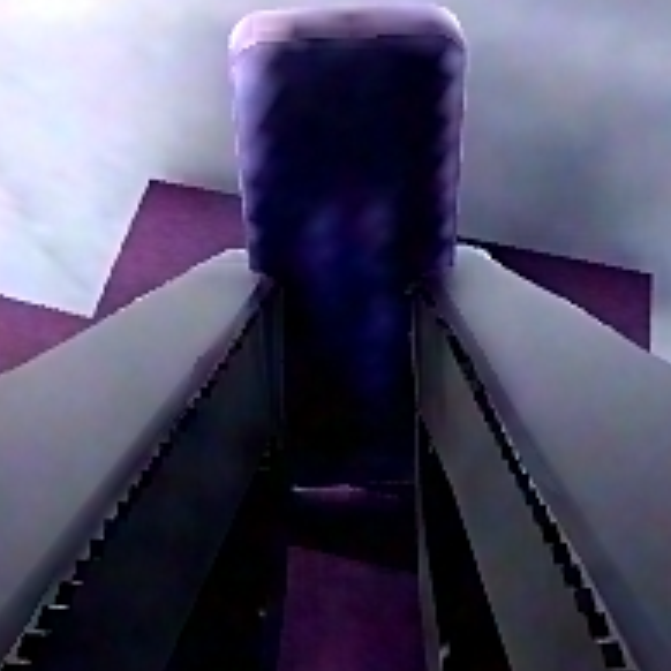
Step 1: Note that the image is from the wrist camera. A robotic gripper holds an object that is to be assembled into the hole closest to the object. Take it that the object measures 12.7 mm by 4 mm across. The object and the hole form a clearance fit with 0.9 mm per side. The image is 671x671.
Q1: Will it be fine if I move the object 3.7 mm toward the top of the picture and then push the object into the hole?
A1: Not yet. That move goes the wrong way. Tilt the object's tail end 23.6 degrees toward the bottom of the picture, pivoting on its leading end. Turn it 16.7 degrees clockwise, as seen from its tail end. Move the object 3.7 mm toward the bottom of the picture. Then push it straight in.

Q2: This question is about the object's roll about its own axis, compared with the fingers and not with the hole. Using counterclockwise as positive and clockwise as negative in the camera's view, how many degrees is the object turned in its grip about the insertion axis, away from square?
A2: +4.0°

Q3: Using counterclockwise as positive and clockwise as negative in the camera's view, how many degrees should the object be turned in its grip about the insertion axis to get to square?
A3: -4.0°
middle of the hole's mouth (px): (355, 523)
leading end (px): (355, 468)
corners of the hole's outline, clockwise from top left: (277, 469), (450, 508), (435, 577), (259, 536)
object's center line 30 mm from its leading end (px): (349, 153)
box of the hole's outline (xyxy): [259, 469, 450, 577]
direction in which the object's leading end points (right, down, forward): [0.01, 0.75, 0.67]
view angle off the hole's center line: 9.8 degrees
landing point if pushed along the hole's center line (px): (354, 478)
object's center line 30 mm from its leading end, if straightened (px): (359, 334)
